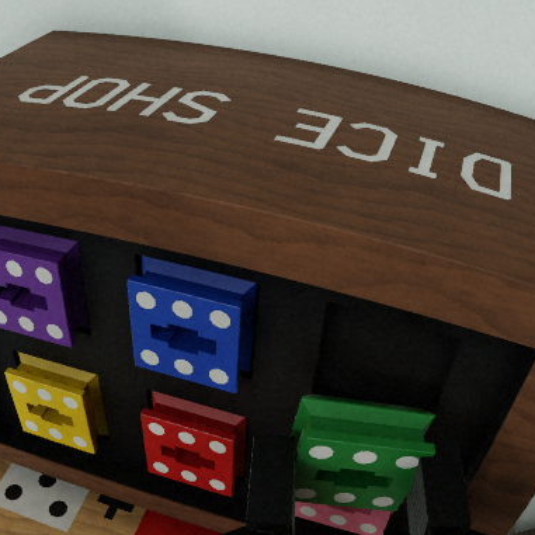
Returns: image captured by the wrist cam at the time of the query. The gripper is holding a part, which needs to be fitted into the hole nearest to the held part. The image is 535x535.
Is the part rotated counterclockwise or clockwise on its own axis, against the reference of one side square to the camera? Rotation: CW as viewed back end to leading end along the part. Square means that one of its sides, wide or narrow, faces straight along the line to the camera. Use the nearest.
clockwise

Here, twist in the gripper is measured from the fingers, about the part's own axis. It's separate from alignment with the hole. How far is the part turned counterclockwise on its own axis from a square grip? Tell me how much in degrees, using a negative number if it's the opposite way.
-10

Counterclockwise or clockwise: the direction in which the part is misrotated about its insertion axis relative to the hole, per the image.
clockwise

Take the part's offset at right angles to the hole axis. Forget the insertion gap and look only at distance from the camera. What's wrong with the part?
Too far from the camera.

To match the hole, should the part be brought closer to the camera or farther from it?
Closer

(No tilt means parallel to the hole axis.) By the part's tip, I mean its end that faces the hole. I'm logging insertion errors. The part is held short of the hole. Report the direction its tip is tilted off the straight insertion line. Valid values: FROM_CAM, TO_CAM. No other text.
TO_CAM

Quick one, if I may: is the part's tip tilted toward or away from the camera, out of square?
Toward
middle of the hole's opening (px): [381, 368]
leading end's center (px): [353, 431]
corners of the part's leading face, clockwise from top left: [305, 388], [429, 405], [393, 467], [285, 455]
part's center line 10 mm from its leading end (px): [354, 474]
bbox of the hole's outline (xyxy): [309, 300, 463, 428]
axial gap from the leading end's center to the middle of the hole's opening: 13.5 mm
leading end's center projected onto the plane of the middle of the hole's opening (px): [366, 387]
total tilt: 15°
